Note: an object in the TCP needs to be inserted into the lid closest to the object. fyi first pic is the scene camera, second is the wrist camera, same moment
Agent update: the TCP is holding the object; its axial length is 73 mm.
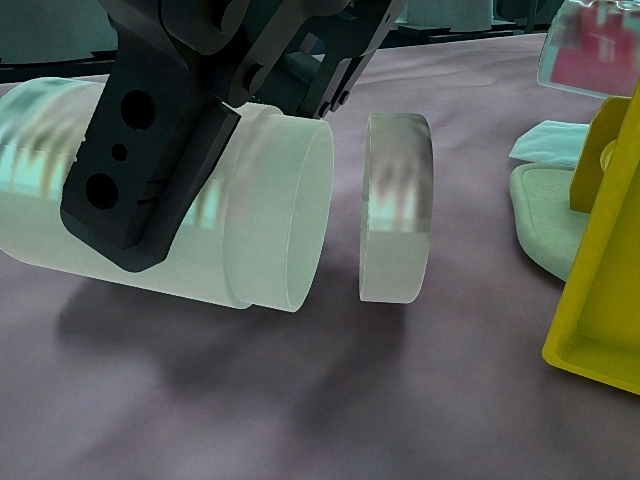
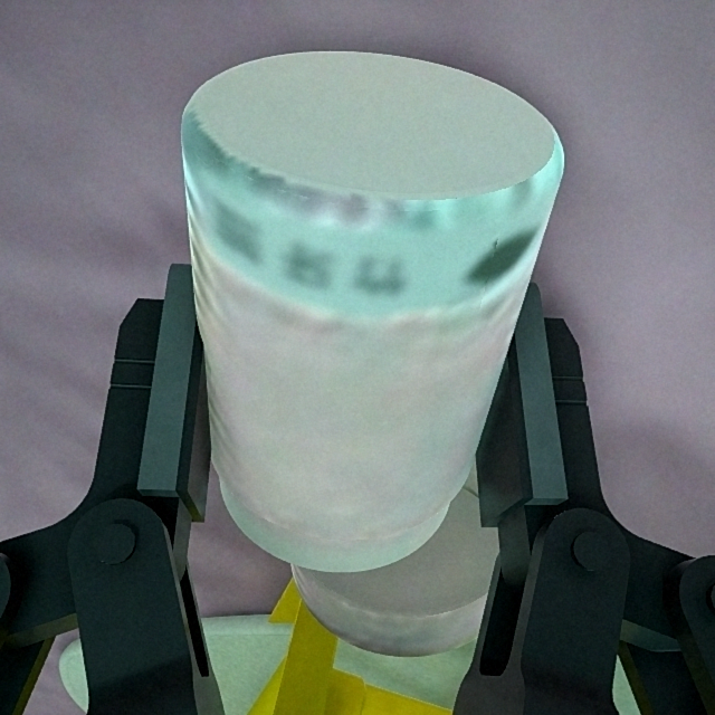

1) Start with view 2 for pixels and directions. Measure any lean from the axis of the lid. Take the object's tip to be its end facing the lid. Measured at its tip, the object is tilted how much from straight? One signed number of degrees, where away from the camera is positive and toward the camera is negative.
+6°
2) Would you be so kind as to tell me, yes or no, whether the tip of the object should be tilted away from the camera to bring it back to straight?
No
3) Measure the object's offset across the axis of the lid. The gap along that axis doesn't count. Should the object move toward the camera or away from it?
toward
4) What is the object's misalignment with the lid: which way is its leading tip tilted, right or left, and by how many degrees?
Left, 8 degrees
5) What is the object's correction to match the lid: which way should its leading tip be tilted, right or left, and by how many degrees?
Right, 8 degrees
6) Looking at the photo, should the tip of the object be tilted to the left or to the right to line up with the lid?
To the right.
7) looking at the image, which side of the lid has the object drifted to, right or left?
left
